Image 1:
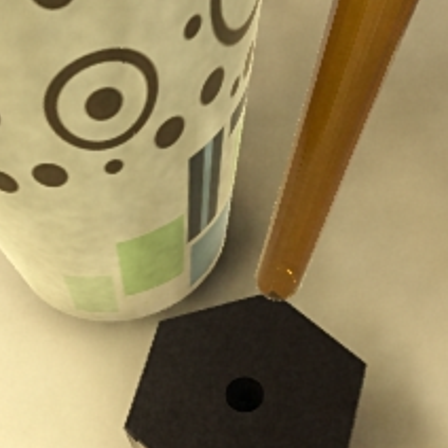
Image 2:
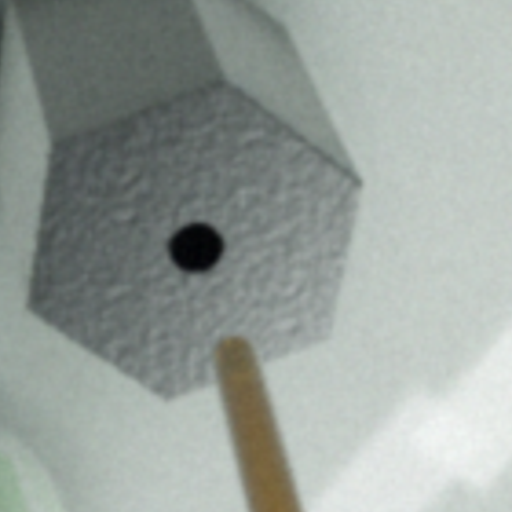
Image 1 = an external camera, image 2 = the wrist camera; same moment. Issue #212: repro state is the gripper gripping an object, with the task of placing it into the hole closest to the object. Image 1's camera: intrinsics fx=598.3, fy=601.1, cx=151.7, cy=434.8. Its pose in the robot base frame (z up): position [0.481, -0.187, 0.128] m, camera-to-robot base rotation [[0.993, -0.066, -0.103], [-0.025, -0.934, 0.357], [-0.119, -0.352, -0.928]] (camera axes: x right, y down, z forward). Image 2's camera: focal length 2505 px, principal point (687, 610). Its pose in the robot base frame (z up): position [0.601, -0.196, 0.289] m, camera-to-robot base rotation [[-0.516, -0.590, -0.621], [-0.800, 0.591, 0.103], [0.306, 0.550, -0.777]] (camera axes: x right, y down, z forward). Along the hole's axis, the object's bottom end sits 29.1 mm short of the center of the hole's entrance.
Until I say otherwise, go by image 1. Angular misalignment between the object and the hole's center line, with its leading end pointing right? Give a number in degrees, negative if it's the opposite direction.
-7

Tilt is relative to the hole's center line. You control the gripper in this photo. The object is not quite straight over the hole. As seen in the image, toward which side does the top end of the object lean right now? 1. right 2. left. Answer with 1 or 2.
1
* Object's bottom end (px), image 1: (276, 284)
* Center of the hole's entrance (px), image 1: (244, 394)
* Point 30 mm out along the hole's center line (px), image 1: (251, 273)
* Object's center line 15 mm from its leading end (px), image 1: (313, 175)
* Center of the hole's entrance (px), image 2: (196, 248)
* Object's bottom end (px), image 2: (234, 356)
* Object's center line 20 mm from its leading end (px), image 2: (256, 439)
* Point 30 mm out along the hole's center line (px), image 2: (244, 383)
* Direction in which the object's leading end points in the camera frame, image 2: [-0.26, -0.46, 0.85]
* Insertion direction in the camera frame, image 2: [-0.31, -0.55, 0.78]
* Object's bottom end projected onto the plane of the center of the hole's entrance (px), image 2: (188, 226)
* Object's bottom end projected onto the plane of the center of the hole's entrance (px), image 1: (262, 399)
